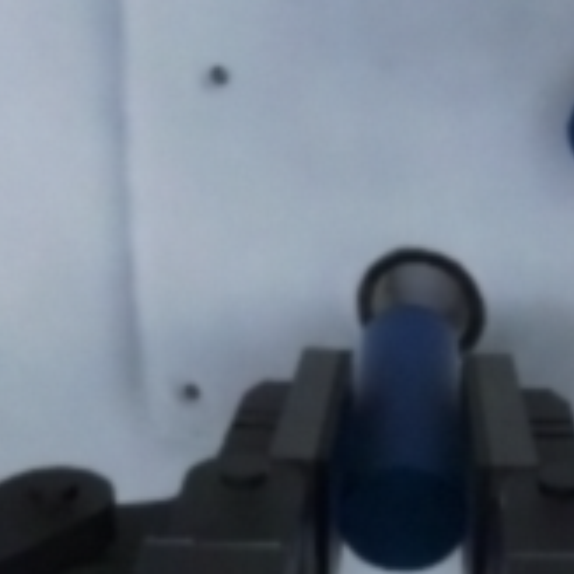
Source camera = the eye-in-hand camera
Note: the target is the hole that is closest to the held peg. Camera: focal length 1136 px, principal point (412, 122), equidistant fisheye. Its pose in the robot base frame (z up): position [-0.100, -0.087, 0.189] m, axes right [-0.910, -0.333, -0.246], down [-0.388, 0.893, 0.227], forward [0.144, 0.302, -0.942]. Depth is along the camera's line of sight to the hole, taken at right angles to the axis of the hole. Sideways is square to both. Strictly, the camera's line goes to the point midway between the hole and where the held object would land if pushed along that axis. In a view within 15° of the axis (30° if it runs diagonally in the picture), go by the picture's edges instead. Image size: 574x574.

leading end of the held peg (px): (408, 347)
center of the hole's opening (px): (419, 309)
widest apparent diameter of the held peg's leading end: 99 px
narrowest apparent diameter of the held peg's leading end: 88 px
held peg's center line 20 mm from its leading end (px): (406, 408)
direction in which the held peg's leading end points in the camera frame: [0.01, -0.25, 0.97]
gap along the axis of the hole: 15.3 mm
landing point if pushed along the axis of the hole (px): (431, 311)
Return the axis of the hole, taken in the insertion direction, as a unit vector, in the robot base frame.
[0.00, 0.00, -1.00]
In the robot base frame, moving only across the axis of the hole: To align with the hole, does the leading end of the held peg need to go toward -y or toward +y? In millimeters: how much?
+y, 0.7 mm
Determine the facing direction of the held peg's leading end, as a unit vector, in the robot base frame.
[0.22, 0.07, -0.97]
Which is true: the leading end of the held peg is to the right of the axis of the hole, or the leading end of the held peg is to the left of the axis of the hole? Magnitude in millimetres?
right, 1.8 mm
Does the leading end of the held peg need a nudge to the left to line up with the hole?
yes
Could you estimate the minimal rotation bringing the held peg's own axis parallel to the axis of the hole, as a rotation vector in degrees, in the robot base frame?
[-4, 13, 0]
